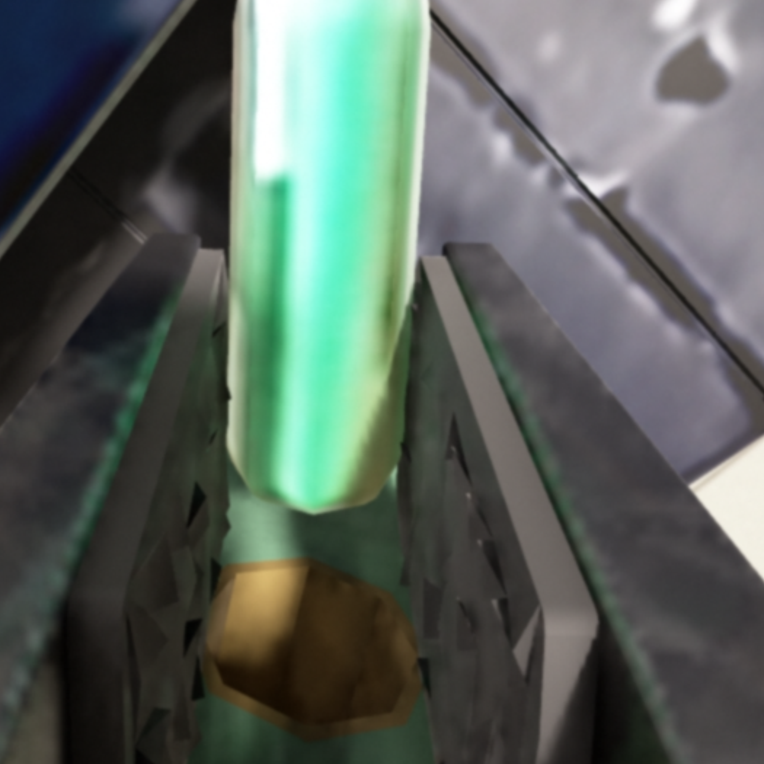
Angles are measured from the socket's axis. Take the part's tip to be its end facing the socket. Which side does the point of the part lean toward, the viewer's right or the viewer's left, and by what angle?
The viewer's right, 9°

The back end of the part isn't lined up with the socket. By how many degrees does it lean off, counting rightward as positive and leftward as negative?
-9°

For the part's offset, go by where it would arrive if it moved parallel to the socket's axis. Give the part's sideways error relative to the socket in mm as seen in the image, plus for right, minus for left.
-3 mm

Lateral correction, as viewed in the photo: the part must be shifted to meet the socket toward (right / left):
Right

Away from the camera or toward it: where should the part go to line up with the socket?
Toward it

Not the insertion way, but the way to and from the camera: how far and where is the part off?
1 mm too far from the camera
